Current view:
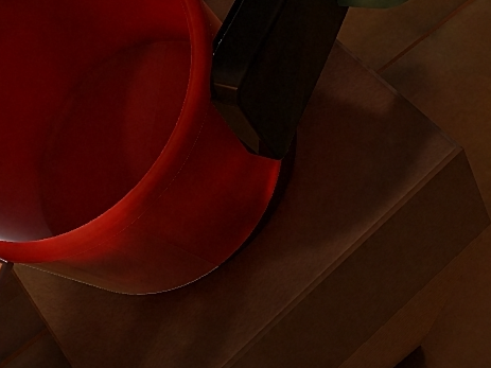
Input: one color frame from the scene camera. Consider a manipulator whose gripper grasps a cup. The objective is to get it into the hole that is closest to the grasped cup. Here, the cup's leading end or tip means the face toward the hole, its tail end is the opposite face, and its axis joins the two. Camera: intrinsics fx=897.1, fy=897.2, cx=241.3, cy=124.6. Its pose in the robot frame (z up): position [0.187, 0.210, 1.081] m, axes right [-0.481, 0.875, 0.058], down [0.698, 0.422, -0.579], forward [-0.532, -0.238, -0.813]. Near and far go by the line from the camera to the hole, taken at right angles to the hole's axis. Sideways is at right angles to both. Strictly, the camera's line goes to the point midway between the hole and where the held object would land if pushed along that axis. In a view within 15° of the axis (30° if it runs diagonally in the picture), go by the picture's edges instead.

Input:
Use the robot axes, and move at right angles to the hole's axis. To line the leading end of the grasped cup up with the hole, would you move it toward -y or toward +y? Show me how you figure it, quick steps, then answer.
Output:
Move toward the bottom of the picture ≈ -1.7 mm, along [0.88, -0.25, -0.40]
Move further from the camera ≈ 2.8 mm, along [-0.34, -0.93, -0.17]
y: -1.7 × -0.25 + 2.8 × -0.93 = -2.2 mm
Final answer: -y
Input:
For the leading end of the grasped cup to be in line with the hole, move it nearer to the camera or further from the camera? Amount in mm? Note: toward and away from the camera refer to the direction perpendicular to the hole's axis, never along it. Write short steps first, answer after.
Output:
Leading end at (154, 157), hole at (166, 154)
Gap along the axis ≈ 6.2 mm
Pushed straight in, it lands at (169, 170)
Its miss has a component of 12.5 px nearer to the camera
Scale that way ≈ 4.45 px/mm
Offset = 12.5 / 4.45 = 2.8 mm
Final answer: Further, 2.8 mm
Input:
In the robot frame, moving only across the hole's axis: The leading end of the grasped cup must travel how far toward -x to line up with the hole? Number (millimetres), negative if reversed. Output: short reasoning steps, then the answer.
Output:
Move toward the bottom of the picture ≈ -1.7 mm, along [0.88, -0.25, -0.40]
Move further from the camera ≈ 2.8 mm, along [-0.34, -0.93, -0.17]
x: -1.7 × 0.88 + 2.8 × -0.34 = -2.4 mm
Final answer: 2.4
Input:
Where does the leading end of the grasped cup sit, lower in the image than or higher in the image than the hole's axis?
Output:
Lower
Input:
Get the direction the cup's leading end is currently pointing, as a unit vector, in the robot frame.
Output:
[-0.41, 0.26, -0.88]
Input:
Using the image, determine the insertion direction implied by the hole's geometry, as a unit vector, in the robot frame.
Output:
[-0.33, 0.29, -0.90]
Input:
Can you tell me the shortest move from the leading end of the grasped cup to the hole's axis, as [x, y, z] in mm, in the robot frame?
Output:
[-2.5, -2.2, 0.2]
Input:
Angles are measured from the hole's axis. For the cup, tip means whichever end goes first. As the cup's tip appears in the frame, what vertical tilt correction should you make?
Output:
Tip tilted down
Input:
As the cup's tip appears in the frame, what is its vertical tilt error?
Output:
Tip tilted up
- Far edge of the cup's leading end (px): (74, 84)
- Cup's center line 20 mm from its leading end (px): (97, 118)
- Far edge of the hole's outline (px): (89, 85)
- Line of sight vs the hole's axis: 35°
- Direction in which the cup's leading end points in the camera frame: [0.37, 0.33, 0.87]
